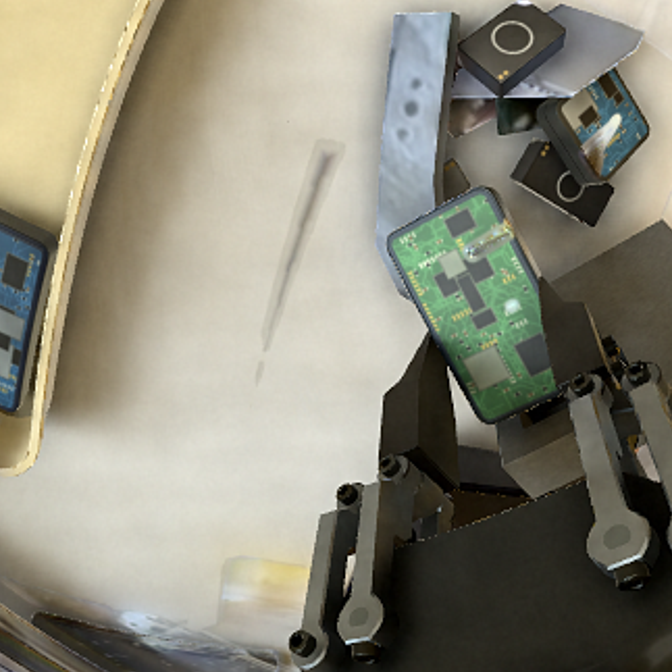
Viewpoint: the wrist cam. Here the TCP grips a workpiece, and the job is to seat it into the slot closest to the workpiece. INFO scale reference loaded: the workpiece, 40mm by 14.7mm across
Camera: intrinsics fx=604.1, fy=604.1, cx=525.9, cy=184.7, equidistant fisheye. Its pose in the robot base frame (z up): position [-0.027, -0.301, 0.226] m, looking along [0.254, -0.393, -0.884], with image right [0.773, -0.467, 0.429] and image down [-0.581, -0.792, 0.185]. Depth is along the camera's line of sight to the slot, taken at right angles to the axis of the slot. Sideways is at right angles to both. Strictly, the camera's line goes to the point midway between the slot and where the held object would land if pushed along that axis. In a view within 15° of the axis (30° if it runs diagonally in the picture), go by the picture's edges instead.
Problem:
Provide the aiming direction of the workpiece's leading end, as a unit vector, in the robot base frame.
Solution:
[-0.17, -0.89, 0.41]

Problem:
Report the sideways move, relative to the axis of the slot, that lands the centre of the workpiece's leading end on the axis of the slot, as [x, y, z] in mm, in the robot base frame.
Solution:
[11.7, 0.0, 1.4]

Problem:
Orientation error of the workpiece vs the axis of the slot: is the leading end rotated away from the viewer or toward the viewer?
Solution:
toward

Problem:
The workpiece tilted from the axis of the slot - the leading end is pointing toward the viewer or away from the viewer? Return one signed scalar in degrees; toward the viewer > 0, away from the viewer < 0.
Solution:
+25.6

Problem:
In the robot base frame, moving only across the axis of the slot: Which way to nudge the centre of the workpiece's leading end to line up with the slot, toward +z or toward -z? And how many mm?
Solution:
1.4 mm +z

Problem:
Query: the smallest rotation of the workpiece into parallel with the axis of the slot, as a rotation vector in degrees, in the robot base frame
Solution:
[25, 0, 10]

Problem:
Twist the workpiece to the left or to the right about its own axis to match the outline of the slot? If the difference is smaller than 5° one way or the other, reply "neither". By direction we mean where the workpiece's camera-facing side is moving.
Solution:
neither

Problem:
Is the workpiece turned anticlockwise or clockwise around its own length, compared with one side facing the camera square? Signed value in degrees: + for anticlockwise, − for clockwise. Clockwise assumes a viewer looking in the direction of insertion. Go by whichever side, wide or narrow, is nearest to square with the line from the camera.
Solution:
-12.7

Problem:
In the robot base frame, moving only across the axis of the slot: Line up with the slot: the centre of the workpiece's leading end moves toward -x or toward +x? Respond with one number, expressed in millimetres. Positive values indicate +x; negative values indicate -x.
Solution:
+11.7

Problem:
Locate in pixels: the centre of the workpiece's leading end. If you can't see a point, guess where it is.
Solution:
(538, 400)

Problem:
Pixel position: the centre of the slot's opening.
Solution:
(572, 387)

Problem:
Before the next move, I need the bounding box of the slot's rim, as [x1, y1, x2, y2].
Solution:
[515, 344, 633, 429]

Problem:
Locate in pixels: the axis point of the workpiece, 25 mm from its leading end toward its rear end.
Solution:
(503, 335)

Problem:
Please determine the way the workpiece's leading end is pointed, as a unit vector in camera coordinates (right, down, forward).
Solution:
[0.46, 0.88, -0.06]

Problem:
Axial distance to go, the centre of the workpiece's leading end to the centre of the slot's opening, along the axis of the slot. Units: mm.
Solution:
4.0 mm

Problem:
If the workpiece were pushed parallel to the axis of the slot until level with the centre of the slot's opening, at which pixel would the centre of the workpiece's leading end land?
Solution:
(543, 406)

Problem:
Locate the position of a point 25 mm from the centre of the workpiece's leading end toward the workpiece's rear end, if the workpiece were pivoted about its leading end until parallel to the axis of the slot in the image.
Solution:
(501, 351)
